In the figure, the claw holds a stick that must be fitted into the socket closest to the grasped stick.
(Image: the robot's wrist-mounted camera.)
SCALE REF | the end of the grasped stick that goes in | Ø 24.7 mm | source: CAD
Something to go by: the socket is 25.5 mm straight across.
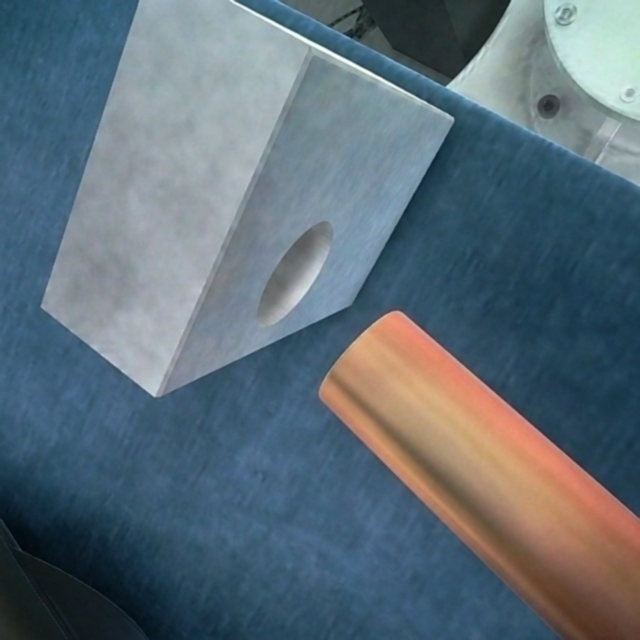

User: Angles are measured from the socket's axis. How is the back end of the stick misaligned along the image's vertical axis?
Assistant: Tilted down
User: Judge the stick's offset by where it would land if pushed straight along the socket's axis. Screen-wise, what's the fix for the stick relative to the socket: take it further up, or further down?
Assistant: Take it further up on the screen.
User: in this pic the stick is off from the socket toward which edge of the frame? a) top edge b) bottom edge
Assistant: b
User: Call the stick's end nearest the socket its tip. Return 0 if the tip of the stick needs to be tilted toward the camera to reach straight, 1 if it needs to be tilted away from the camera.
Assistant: 0
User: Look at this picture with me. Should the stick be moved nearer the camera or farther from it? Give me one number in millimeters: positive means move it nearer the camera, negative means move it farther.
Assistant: +3.9 mm
